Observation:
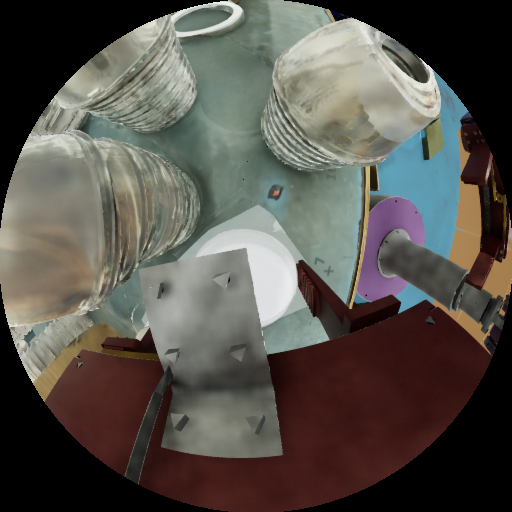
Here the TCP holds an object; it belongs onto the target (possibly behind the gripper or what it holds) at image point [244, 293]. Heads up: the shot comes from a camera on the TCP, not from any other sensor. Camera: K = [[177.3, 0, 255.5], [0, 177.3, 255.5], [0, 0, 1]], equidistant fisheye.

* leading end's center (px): (244, 283)
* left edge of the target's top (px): (194, 290)
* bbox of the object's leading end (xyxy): [191, 228, 297, 323]
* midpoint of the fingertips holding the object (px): (243, 284)
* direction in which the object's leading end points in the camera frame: [-0.05, -0.35, 0.93]
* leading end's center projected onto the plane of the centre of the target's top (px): (244, 279)
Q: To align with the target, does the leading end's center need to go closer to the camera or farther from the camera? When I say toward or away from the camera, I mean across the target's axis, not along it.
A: farther
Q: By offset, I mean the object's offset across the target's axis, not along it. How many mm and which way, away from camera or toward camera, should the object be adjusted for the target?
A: 13.4 mm away from the camera.
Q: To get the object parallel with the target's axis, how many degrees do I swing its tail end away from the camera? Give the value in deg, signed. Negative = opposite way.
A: -1.7
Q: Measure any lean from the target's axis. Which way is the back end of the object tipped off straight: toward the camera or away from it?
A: The back end is tipped away from the camera.
